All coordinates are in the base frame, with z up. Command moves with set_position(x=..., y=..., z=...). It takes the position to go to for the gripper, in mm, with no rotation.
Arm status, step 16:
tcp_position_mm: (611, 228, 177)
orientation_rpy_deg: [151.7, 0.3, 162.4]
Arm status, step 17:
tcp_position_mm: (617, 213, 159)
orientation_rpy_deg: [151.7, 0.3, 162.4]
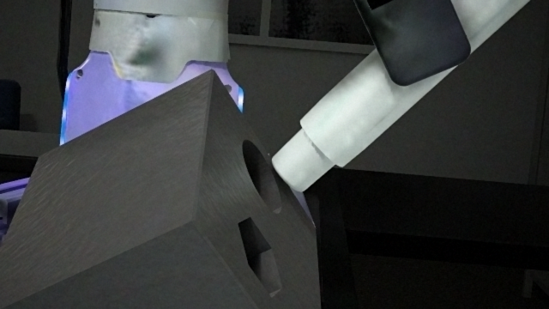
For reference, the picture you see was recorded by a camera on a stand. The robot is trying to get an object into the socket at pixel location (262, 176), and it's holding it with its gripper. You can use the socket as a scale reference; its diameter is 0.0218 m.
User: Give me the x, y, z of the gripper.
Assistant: (617, 213, 159)
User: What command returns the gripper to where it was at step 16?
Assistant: set_position(x=611, y=228, z=177)
